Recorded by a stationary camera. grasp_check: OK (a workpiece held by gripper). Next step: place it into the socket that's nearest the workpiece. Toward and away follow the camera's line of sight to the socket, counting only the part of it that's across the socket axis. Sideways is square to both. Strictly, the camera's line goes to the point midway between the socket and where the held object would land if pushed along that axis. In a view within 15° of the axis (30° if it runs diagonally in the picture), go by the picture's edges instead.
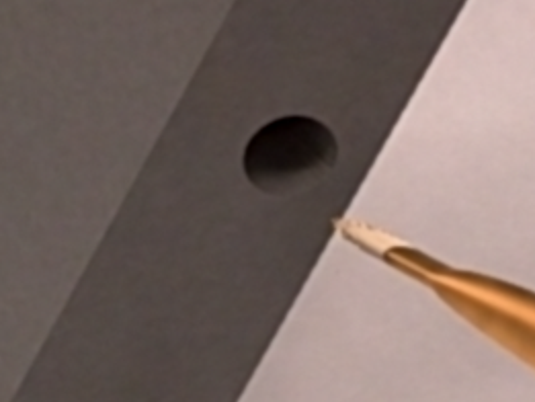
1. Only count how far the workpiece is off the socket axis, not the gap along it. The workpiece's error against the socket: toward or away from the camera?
Toward
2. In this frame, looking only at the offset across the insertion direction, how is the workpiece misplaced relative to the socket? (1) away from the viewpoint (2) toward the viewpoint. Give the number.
2
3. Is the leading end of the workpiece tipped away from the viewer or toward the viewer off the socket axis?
toward
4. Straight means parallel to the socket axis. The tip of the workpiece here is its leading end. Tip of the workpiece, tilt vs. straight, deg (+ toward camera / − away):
4.8°
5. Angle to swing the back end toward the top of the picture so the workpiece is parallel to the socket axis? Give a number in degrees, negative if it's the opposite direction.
-11.9
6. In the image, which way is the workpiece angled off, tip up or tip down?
Tip down
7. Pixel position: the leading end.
[339, 223]
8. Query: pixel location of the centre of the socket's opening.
[290, 155]
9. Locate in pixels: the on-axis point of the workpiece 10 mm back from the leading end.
[420, 267]
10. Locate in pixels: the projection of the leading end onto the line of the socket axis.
[370, 229]
